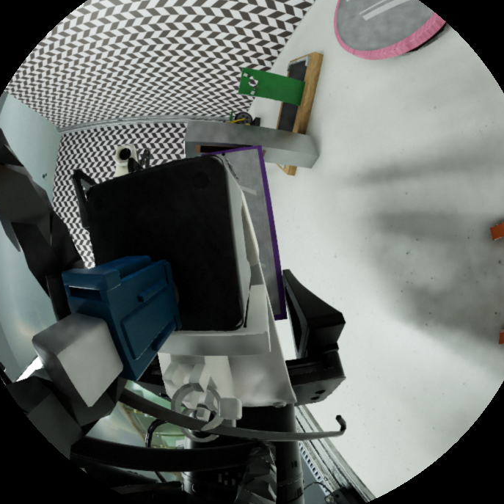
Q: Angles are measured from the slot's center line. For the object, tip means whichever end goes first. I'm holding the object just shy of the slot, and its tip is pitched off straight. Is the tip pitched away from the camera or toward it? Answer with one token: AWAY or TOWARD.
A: TOWARD
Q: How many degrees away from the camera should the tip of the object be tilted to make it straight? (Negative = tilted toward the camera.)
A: 5°
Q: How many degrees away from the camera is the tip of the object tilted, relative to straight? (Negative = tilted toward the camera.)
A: -5°
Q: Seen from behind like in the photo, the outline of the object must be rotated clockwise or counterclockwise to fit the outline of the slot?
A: clockwise
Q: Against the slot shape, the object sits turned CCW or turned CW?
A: CCW
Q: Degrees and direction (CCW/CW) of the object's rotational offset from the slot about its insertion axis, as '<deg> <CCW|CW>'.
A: 18 CCW
